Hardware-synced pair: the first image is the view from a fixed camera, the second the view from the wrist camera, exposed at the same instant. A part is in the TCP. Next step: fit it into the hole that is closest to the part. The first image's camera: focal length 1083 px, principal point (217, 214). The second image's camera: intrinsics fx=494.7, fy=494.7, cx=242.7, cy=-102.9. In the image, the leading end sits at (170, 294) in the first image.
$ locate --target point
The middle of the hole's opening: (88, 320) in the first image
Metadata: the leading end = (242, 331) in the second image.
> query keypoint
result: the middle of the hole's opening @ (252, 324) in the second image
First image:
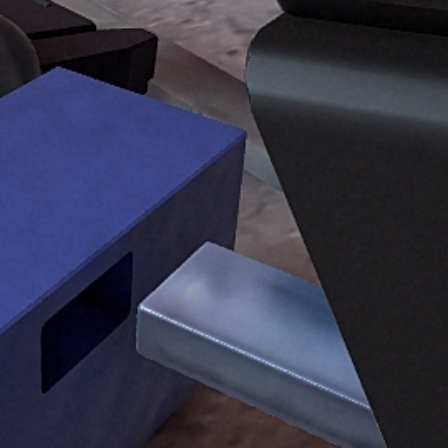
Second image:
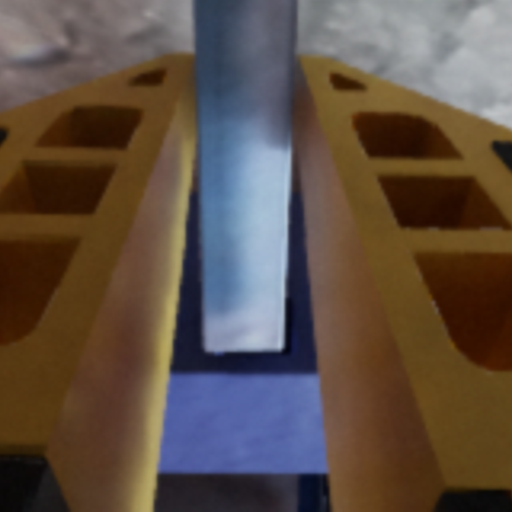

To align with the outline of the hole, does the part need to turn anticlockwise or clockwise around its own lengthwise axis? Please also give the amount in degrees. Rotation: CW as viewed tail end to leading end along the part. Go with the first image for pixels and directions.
clockwise, 1°
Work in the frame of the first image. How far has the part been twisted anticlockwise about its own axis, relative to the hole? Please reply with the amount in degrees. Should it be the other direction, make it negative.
1
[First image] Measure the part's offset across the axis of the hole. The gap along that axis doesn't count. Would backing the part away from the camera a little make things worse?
No
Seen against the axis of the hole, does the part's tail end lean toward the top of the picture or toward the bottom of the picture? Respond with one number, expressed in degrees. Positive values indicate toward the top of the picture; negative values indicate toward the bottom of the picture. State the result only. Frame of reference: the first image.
-1
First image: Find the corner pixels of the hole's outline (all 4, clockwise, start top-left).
(40, 325), (133, 247), (130, 315), (41, 397)
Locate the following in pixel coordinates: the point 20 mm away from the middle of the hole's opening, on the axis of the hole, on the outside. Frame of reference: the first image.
(218, 378)
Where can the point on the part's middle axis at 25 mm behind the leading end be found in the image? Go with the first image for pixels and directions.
(349, 371)
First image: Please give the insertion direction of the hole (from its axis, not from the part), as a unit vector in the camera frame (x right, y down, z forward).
[-0.87, -0.33, 0.38]
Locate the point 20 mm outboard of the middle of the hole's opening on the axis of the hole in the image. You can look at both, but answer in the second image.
(252, 265)
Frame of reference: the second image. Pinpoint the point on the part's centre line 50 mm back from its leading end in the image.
(244, 150)
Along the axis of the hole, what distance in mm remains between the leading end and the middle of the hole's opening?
11.0 mm
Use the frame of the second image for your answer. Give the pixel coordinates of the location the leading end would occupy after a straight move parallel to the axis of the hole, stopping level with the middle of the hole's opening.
(243, 364)
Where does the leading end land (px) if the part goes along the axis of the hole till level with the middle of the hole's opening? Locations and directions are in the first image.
(99, 264)
